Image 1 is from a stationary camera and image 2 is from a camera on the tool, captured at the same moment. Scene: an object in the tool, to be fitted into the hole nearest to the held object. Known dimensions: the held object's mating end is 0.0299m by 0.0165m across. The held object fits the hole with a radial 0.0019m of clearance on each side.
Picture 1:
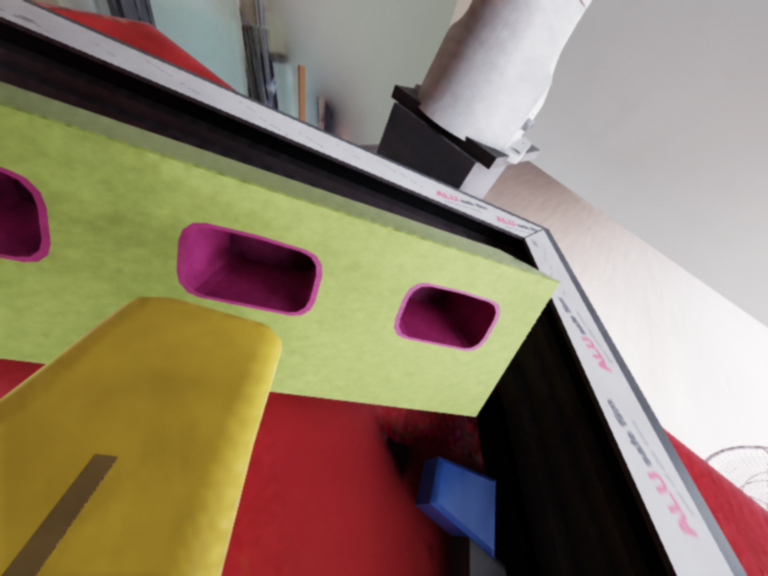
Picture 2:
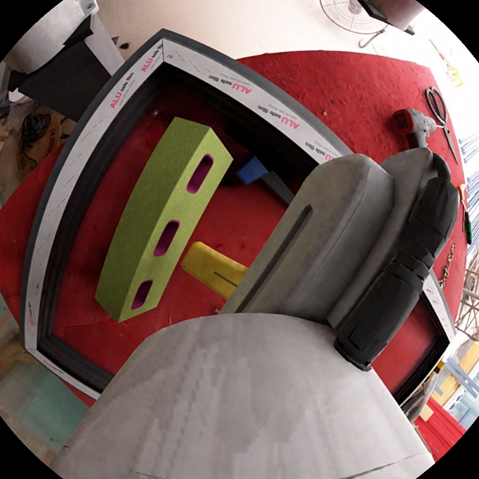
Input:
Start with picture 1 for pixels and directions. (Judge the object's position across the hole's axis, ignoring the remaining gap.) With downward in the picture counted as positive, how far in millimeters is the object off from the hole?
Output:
+2 mm
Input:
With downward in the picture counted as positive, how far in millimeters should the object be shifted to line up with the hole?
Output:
-2 mm
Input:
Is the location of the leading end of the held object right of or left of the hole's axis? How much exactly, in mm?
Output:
left, 1 mm
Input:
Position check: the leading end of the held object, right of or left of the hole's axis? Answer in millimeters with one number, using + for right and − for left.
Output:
-1
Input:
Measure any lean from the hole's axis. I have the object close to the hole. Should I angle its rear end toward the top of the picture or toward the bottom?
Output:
Top
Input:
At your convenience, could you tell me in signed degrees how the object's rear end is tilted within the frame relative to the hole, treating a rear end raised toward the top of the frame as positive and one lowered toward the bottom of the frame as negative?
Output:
-10°
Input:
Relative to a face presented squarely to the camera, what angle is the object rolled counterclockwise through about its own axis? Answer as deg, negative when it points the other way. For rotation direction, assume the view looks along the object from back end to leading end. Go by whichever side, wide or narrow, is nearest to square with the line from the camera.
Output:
14
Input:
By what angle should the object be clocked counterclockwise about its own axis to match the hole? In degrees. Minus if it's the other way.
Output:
6
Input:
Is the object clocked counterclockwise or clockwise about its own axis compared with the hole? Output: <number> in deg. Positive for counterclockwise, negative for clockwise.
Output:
-6
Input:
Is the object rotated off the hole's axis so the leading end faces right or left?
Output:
right
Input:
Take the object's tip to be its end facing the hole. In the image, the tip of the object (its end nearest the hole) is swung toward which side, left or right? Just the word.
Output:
right
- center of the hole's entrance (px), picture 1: (252, 273)
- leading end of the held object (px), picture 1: (216, 328)
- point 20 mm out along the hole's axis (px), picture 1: (227, 307)
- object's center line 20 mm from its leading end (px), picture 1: (152, 424)
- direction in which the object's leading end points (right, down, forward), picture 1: [-0.05, -0.57, 0.82]
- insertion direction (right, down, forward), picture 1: [-0.16, -0.42, 0.89]
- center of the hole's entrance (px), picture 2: (166, 238)
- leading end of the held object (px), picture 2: (188, 252)
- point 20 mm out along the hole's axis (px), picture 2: (183, 250)
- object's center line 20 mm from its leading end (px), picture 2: (207, 265)
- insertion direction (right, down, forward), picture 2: [-0.84, -0.50, 0.22]
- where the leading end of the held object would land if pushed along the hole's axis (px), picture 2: (168, 238)
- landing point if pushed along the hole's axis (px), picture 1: (250, 281)
